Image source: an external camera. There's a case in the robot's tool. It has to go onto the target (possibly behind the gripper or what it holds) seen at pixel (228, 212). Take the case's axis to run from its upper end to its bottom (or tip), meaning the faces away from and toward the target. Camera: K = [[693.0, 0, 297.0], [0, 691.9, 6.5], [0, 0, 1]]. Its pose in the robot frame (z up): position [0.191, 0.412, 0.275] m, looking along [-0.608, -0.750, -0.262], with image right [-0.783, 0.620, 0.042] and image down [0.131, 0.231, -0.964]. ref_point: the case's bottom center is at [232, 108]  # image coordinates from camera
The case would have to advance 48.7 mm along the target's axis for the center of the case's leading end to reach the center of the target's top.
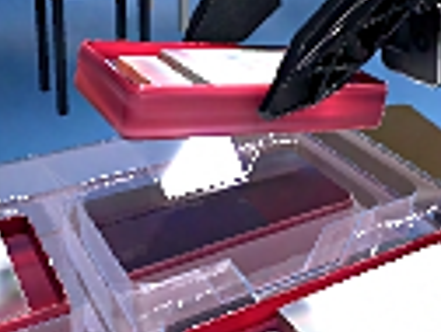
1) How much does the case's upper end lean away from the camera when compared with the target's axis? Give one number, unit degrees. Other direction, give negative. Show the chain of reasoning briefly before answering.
If it were straight, the case would be seen about 66° from end-on
It's seen about 72° from end-on
Its upper end leans 72 - 66 = 6° further from the camera, so its bottom points nearer to the camera
=> 6
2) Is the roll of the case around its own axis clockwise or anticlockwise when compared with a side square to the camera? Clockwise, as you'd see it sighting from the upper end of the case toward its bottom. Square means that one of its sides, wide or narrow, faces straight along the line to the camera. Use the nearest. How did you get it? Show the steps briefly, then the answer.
Across its bottom, its midline runs from [95, 112] to [341, 105]
Square to the camera, that would run from [92, 86] to [369, 130]
So it's rolled about 32° anticlockwise
=> Anticlockwise
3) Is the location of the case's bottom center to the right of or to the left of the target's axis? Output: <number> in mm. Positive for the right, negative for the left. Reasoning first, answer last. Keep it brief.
Bottom at [232, 108], target at [228, 212]
Gap along the axis ≈ 48.7 mm
Pushed straight on, it lands at [230, 215]
Its miss has a component of 1.9 px to the right
Scale that way ≈ 2.37 px/mm
Offset = 1.9 / 2.37 = 0.8 mm
=> 0.8
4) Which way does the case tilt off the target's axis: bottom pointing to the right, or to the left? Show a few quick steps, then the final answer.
Bottom at [232, 108]
10 mm back along its center line: [236, 85]
If it were straight, that would be at [233, 85]
The difference has a component of 3.6 px to the right
At about 2.5 px/mm, that's 3.6 / 2.5 = 1.4 mm
Its upper end leans asin(1.4 / 10) = 8° that way, so its bottom points to the left
=> Left
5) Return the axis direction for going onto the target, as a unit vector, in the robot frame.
[0.00, 0.00, -1.00]
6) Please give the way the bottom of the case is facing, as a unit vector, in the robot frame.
[0.17, 0.01, -0.98]
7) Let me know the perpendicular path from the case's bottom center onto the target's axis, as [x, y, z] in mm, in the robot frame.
[-0.4, -2.1, 0.0]
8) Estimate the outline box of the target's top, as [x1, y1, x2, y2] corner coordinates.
[83, 163, 359, 279]
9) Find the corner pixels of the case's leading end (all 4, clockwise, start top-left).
[71, 87], [305, 85], [383, 128], [123, 143]
